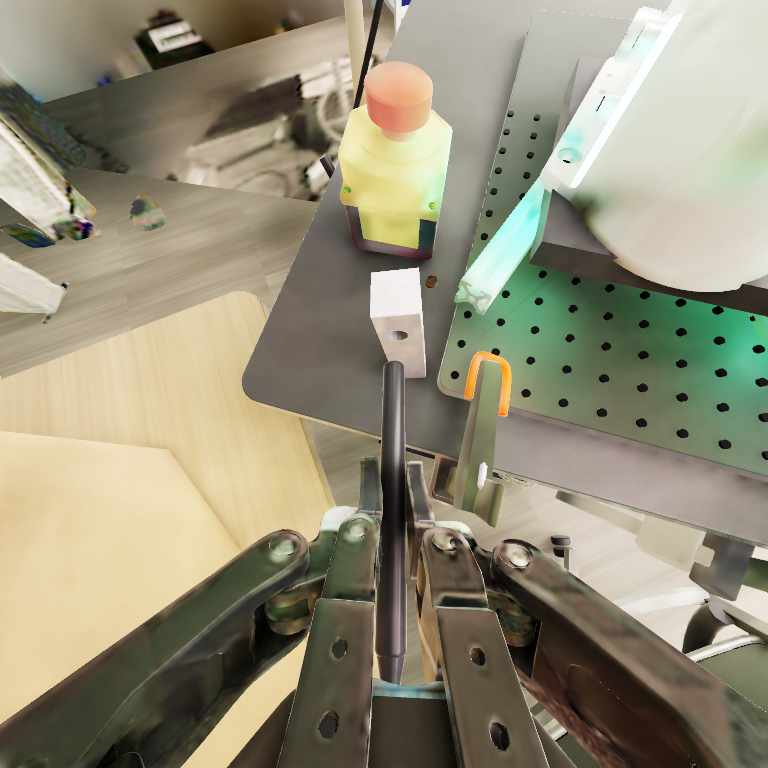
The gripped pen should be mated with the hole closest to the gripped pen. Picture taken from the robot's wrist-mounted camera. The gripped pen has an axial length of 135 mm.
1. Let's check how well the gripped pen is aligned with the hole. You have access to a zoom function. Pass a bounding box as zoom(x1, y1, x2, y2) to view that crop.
zoom(320, 280, 460, 420)
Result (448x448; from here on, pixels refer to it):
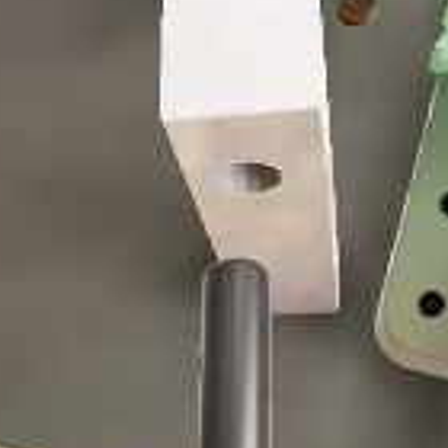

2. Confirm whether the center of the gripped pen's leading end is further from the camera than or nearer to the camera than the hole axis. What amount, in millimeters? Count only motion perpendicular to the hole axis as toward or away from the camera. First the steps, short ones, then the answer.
Leading end at (237, 270), hole at (247, 178)
Gap along the axis ≈ 15.7 mm
Pushed straight in, it lands at (236, 185)
Its miss has a component of 6.7 px further from the camera
Scale that way ≈ 2.68 px/mm
Offset = 6.7 / 2.68 = 2.5 mm
Answer: 2.5 mm further

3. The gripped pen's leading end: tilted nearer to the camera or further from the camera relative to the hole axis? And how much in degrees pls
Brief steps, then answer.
If it were straight, the gripped pen would be seen about 69° from end-on
It's seen about 57° from end-on
Its tail end leans 69 - 57 = 12° nearer to the camera, so its leading end points further from the camera
Answer: 12 degrees further

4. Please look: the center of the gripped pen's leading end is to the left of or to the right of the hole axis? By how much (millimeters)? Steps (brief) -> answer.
Leading end at (237, 270), hole at (247, 178)
Gap along the axis ≈ 15.7 mm
Pushed straight in, it lands at (236, 185)
Its miss has a component of 11.0 px to the left
Scale that way ≈ 5.88 px/mm
Offset = 11.0 / 5.88 = 1.9 mm
Answer: 1.9 mm left

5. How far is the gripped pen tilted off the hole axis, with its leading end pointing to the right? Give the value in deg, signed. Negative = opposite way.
+1

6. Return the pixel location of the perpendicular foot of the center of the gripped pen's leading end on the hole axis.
(248, 264)

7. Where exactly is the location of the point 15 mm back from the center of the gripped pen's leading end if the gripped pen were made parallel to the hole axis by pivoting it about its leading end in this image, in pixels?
(237, 357)
